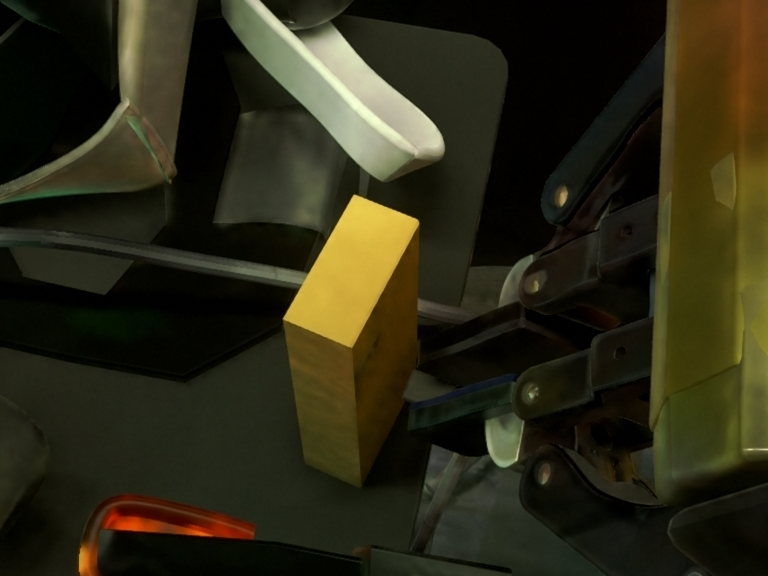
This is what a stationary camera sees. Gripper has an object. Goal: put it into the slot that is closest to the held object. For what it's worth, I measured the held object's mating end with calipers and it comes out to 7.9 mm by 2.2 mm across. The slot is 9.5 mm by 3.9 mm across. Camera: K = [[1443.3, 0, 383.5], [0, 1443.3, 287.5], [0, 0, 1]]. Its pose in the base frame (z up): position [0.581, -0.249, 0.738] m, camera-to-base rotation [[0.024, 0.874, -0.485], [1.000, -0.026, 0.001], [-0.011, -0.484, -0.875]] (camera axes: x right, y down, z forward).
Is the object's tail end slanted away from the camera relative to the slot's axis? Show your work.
If it were straight, the object would be seen about 80° from end-on
It's seen about 88° from end-on
Its tail end leans 88 - 80 = 8° away from the camera, so its leading end points toward the camera
=> Yes
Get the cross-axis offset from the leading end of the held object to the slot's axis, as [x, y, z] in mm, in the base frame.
[0.4, -0.2, 8.8]
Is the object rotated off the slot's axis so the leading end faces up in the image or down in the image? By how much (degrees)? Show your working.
Leading end at [406, 383]
10 mm back along its center line: [446, 398]
If it were straight, that would be at [445, 400]
The difference has a component of 1.7 px up in the image
At about 4.27 px/mm, that's 1.7 / 4.27 = 0.4 mm
Its tail end leans asin(0.4 / 10) = 2° that way, so its leading end points down in the image
=> Down, 2°
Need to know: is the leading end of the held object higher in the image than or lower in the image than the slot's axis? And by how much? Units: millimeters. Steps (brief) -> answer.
Leading end at [406, 383], slot at [370, 354]
Gap along the axis ≈ 9.1 mm
Pushed straight in, it lands at [371, 369]
Its miss has a component of 13.2 px down in the image
Scale that way ≈ 4.28 px/mm
Offset = 13.2 / 4.28 = 3.1 mm
=> Lower, 3.1 mm
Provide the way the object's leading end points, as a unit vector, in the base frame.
[-0.36, -0.93, 0.12]
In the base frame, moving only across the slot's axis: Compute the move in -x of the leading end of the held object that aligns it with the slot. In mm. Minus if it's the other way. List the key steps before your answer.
Move down in the image ≈ -3.1 mm, along [0.82, -0.41, -0.40]
Move away from the camera ≈ -8.3 mm, along [-0.36, 0.18, -0.92]
x: -3.1 × 0.82 + -8.3 × -0.36 = 0.4 mm
=> -0.4
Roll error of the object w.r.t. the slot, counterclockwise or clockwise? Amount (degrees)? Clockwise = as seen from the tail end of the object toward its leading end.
Counterclockwise, 4°
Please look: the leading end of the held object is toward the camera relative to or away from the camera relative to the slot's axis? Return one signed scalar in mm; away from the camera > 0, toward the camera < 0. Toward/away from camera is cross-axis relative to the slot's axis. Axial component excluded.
8.3
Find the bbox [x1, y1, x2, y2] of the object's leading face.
[400, 367, 412, 400]
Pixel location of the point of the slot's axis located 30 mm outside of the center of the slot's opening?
[489, 404]
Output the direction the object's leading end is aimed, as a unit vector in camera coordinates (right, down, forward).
[-0.94, -0.35, 0.07]
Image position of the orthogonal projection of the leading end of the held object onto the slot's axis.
[406, 369]
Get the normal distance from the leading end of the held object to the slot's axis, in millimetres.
8.8 mm
